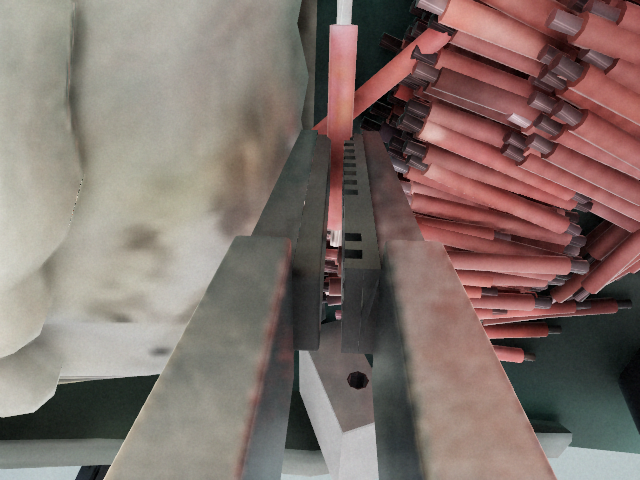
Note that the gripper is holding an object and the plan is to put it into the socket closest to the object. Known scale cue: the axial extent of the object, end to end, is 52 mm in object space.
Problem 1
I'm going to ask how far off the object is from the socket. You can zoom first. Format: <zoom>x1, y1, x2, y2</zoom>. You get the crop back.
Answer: <zoom>200, 80, 550, 430</zoom>
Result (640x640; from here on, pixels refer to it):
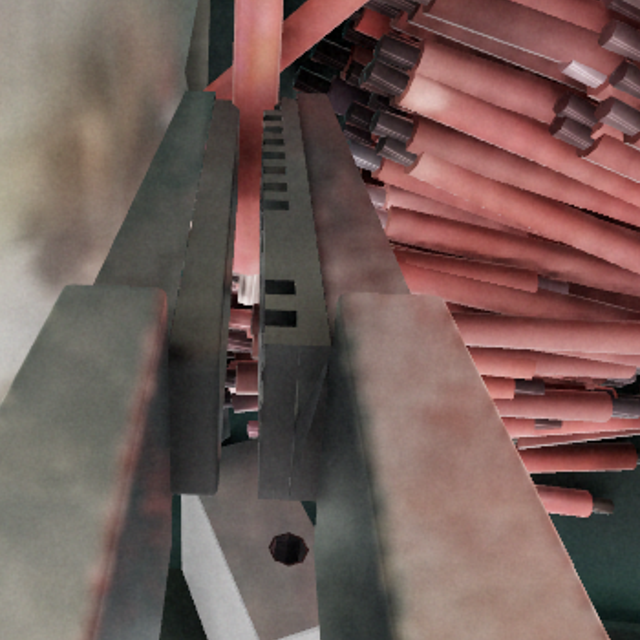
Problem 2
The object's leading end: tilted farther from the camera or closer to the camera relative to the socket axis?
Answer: closer
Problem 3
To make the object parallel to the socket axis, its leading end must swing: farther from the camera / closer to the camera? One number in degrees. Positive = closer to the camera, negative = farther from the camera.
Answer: -7
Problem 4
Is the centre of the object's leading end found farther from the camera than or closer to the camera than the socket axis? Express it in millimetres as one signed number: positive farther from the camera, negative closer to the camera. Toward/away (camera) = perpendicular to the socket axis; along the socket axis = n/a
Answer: -2.3
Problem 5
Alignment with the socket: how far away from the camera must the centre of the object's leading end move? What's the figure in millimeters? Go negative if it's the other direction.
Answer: 2.3
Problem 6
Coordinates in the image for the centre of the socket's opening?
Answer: [288, 549]
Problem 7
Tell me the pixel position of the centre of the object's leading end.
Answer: [248, 301]
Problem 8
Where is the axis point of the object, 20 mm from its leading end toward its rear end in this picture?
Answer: [253, 153]
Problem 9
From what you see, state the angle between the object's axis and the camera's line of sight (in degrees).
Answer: 60
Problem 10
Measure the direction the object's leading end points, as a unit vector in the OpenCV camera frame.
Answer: [-0.01, 0.87, 0.49]
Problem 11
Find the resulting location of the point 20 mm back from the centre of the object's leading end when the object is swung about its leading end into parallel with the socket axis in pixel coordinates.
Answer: [255, 162]
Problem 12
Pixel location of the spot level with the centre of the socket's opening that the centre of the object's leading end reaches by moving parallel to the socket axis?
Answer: [235, 554]
